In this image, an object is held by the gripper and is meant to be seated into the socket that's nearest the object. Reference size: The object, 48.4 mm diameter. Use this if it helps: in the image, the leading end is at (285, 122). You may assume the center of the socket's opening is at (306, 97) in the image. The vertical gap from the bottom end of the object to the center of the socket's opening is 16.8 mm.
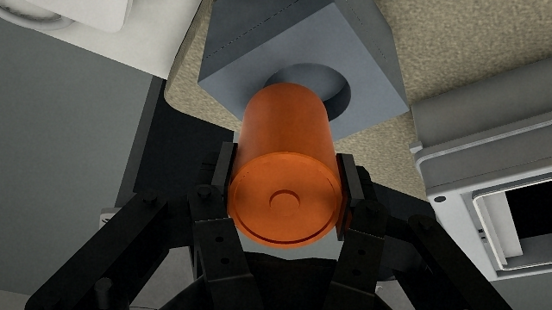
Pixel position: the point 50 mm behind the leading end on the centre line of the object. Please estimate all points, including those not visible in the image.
(285, 166)

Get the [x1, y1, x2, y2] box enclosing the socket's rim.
[262, 63, 350, 126]

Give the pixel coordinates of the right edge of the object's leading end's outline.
(327, 121)

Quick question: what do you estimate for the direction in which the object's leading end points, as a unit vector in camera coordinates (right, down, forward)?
[0.02, -0.49, 0.87]

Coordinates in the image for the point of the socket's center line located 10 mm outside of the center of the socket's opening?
(306, 109)

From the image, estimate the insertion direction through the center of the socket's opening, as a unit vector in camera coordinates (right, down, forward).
[0.03, -0.80, 0.61]

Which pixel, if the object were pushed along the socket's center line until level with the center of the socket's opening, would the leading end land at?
(285, 101)

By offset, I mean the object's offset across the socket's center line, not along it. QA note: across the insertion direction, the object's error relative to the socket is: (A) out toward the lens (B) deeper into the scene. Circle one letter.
B

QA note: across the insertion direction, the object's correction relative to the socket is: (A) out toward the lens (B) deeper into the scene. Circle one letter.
A

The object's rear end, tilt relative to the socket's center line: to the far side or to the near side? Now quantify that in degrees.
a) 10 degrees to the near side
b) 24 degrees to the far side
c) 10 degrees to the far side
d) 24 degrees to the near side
d
